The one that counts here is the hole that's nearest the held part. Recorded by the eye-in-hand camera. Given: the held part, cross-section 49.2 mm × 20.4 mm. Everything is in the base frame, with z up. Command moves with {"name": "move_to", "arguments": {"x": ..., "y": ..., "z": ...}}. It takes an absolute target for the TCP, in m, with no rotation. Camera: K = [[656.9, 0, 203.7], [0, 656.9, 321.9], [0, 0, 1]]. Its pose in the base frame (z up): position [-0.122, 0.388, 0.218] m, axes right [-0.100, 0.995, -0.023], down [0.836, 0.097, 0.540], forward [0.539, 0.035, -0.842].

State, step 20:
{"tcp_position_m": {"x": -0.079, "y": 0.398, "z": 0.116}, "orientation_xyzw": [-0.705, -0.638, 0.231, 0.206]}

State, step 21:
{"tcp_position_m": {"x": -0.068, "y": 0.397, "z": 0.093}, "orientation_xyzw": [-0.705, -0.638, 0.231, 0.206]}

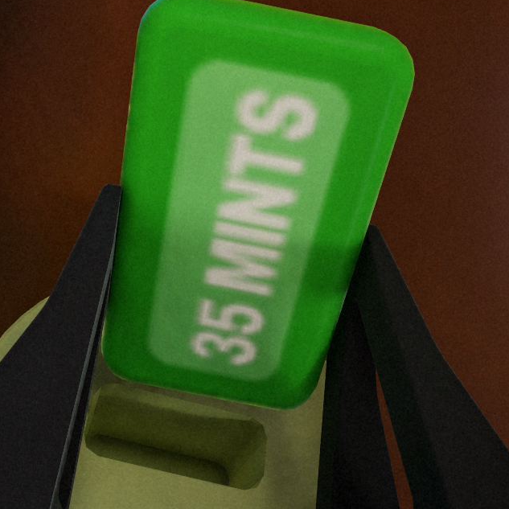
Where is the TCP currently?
{"x": -0.068, "y": 0.397, "z": 0.093}
